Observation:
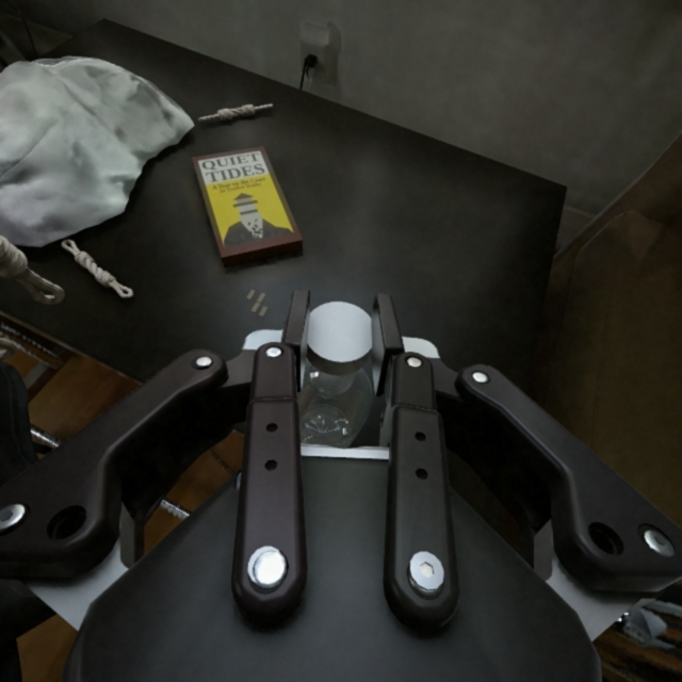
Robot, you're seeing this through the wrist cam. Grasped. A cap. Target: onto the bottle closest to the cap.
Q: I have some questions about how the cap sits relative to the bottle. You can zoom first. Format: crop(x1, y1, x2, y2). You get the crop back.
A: crop(270, 290, 420, 440)
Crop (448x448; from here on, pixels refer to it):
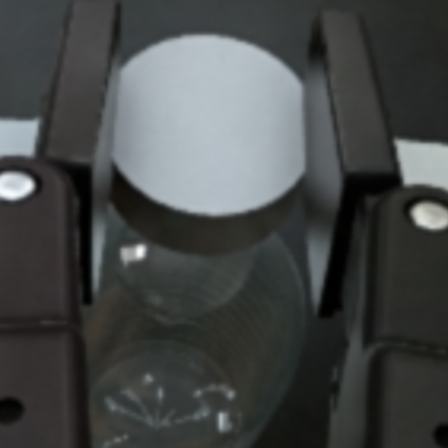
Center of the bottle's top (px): x=189, y=236
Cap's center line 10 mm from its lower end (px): x=208, y=128
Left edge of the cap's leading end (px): x=102, y=149
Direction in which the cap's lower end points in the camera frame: [-0.09, 0.53, 0.84]
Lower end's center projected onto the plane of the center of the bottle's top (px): x=186, y=260
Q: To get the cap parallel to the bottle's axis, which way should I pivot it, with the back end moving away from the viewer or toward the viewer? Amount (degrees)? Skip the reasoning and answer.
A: 7 deg toward
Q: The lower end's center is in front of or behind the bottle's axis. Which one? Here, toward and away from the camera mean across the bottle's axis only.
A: In front
